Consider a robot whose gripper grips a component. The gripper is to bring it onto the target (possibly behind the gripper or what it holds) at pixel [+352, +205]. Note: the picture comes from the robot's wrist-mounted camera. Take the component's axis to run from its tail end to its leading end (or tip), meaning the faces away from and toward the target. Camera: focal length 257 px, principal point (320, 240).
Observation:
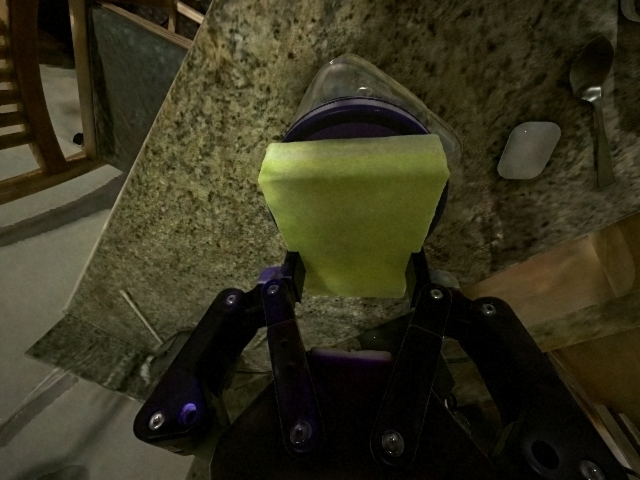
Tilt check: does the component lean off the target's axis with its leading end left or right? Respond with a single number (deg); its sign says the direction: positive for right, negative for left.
-1

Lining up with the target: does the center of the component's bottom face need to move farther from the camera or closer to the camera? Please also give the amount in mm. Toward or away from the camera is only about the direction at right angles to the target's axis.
1.4 mm closer

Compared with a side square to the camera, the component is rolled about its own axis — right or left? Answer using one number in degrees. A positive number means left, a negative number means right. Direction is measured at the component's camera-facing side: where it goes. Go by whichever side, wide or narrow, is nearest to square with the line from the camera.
2

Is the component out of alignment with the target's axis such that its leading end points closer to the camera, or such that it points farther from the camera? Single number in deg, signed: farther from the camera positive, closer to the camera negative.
-20

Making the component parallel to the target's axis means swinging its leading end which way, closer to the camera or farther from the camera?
Farther

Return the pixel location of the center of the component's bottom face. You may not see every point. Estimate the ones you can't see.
(352, 225)

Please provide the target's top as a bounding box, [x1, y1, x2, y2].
[266, 108, 448, 270]

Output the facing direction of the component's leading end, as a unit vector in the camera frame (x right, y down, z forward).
[0.08, -0.83, 0.55]

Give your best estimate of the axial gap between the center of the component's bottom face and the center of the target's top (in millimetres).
19.9

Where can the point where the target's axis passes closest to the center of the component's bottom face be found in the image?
(351, 222)

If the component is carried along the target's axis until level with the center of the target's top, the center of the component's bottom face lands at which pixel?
(353, 207)

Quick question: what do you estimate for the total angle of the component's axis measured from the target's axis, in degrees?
20
